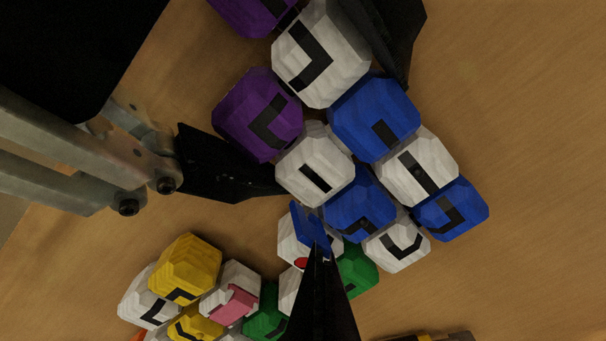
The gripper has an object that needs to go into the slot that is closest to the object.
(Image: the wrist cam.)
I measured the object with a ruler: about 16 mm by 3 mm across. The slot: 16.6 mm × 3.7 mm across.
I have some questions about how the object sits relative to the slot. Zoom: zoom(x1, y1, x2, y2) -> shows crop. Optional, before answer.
zoom(230, 170, 350, 290)
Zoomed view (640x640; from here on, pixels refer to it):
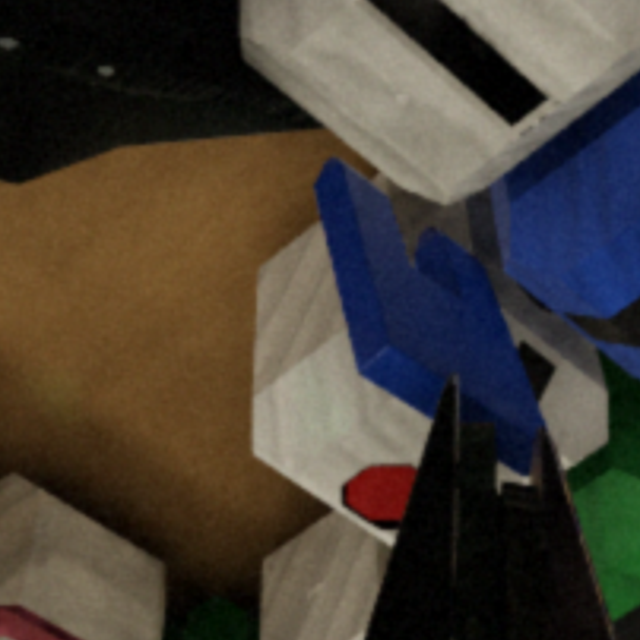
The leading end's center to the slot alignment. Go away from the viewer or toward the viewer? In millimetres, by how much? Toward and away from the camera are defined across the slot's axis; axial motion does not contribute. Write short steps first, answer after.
Leading end at (393, 206), slot at (459, 52)
Gap along the axis ≈ 5.4 mm
Pushed straight in, it lands at (390, 164)
Its miss has a component of 102.4 px away from the viewer
Scale that way ≈ 10.55 px/mm
Offset = 102.4 / 10.55 = 9.7 mm
So: 9.7 mm toward
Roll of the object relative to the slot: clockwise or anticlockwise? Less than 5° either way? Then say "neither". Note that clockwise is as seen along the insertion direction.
neither
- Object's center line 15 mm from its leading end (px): (436, 337)
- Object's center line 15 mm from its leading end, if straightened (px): (405, 344)
